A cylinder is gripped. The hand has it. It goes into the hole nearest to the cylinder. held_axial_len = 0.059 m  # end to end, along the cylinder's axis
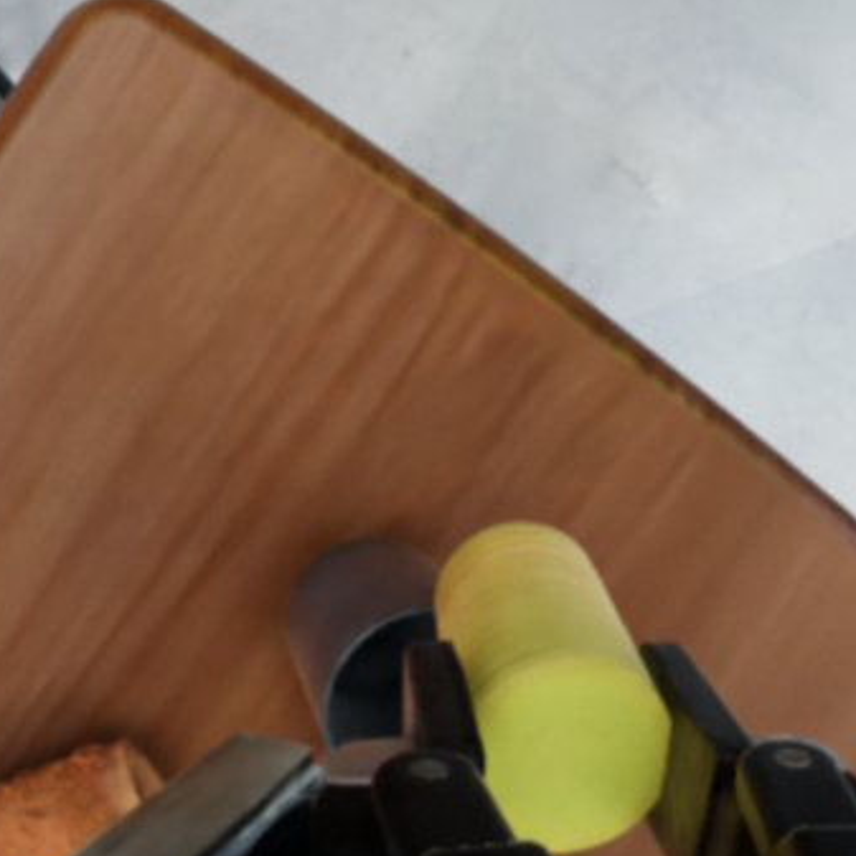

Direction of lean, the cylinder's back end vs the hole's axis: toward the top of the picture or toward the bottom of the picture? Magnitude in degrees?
4.6° down
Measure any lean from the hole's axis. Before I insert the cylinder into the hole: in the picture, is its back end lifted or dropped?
Dropped
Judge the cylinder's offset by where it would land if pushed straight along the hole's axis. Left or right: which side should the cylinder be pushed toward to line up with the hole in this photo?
left
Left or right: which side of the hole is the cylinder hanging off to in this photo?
right
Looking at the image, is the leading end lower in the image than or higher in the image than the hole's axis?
higher
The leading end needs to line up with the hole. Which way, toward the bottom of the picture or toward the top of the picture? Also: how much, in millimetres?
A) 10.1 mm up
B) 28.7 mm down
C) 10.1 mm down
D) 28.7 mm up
B
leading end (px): (517, 600)
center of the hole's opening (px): (429, 710)
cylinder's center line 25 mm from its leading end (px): (535, 656)
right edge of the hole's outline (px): (528, 702)
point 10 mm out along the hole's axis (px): (442, 729)
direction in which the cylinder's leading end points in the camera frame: [0.04, -0.26, 0.96]
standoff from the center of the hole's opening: 21.4 mm
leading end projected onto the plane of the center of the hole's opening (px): (483, 569)
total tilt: 12.2°
